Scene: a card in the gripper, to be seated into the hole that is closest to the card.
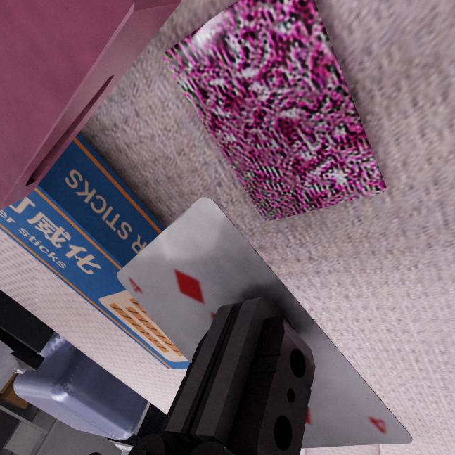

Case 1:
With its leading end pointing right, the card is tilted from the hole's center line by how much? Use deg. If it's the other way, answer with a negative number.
-5
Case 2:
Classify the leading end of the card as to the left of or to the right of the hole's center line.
right
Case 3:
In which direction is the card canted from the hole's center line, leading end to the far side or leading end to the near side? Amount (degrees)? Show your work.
If it were straight, the card would be seen about 96° from end-on
It's seen about 89° from end-on
Its tail end leans 96 - 89 = 7° to the near side, so its leading end points to the far side
Final answer: far side, 7°
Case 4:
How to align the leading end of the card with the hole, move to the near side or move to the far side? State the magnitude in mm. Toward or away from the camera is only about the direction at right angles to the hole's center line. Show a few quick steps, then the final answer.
Leading end at (151, 241), hole at (60, 142)
Gap along the axis ≈ 38.0 mm
Pushed straight in, it lands at (68, 129)
Its miss has a component of 5.7 px to the near side
Scale that way ≈ 0.91 px/mm
Offset = 5.7 / 0.91 = 6.3 mm
Final answer: far side, 6.3 mm
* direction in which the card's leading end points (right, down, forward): [-0.65, -0.75, -0.11]
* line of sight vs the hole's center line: 77°
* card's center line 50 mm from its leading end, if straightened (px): (241, 365)
